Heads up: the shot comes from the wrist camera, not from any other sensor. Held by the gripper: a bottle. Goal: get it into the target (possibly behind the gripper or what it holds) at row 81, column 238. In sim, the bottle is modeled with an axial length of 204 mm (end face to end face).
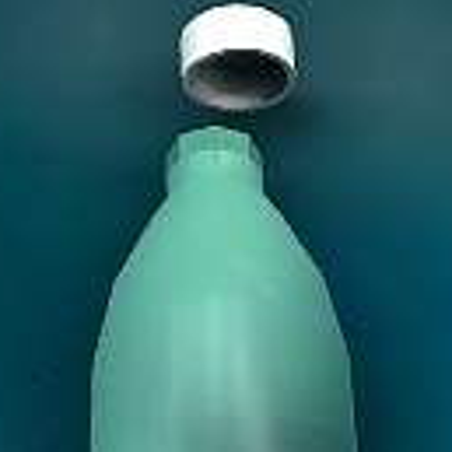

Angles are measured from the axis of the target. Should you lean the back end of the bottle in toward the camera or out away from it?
away
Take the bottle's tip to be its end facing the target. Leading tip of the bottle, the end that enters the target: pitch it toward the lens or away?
Toward the lens
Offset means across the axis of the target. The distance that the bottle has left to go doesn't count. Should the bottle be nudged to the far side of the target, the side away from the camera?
No
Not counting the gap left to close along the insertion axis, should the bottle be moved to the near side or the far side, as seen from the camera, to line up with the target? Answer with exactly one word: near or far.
near
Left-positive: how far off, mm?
7.8 mm
